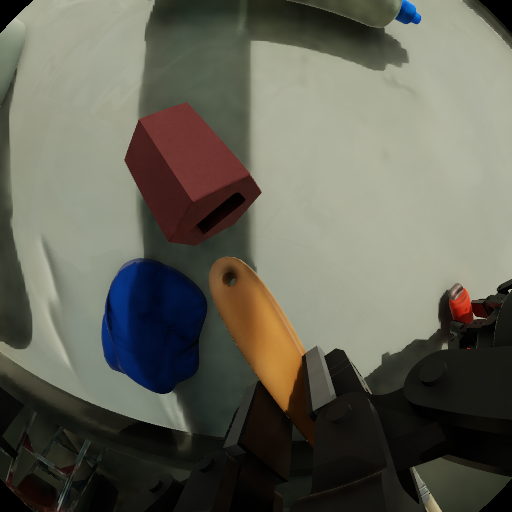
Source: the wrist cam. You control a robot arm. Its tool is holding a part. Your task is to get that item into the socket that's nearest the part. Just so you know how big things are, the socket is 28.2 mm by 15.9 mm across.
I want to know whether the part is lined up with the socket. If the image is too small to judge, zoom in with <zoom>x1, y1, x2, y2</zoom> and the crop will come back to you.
<zoom>80, 150, 380, 450</zoom>
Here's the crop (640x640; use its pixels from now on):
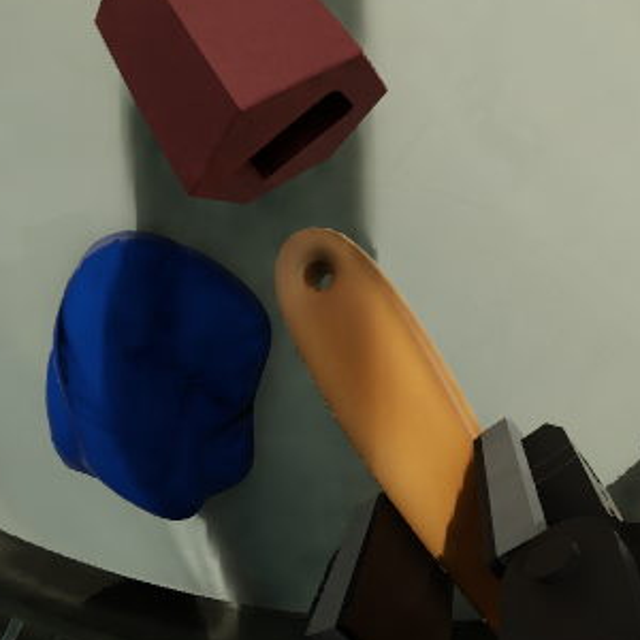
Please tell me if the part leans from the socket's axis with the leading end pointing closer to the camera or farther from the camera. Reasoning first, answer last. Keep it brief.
If it were straight, the part would be seen about 78° from end-on
It's seen about 61° from end-on
Its rear end leans 78 - 61 = 17° closer to the camera, so its leading end points farther from the camera
Final answer: Farther
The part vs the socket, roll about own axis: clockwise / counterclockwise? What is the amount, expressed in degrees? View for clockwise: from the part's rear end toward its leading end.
Clockwise, 7°
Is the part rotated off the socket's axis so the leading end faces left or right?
Right
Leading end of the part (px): (300, 238)
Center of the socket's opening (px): (295, 138)
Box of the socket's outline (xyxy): [230, 87, 355, 182]
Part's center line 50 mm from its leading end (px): (429, 452)
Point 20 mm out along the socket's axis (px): (348, 212)
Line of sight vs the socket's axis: 68°
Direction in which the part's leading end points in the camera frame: [-0.50, -0.74, 0.44]
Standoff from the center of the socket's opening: 18.4 mm
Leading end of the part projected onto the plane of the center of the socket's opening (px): (254, 170)
